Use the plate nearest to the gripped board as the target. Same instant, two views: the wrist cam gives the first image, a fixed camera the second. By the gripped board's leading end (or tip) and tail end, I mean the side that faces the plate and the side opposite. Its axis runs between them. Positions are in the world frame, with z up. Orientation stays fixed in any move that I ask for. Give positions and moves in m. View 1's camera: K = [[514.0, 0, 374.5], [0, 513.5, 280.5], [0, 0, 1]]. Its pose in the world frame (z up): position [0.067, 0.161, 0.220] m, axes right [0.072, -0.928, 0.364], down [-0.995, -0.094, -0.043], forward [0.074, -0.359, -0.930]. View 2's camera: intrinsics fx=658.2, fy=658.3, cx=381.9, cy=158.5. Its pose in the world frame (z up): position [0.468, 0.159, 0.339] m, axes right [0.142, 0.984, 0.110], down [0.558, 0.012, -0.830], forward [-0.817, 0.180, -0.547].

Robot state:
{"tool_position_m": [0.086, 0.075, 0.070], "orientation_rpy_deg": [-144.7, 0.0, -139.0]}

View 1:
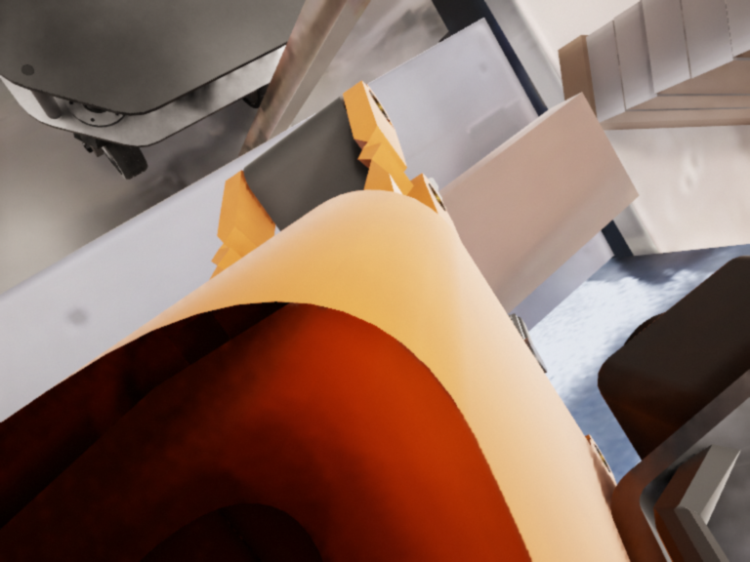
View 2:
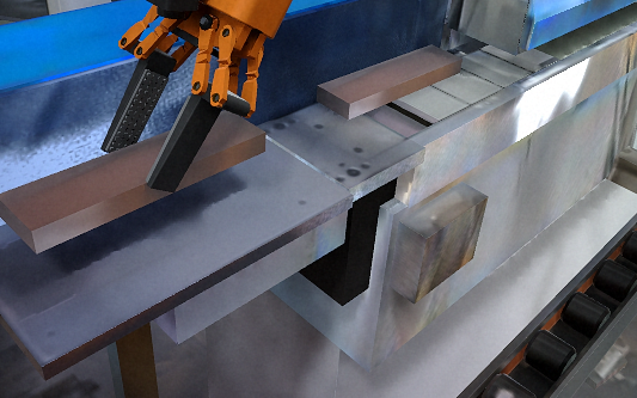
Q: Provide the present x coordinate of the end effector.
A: 0.086 m
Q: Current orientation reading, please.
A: [-144.7, 0.0, -139.0]
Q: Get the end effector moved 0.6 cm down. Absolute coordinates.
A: [0.086, 0.075, 0.064]
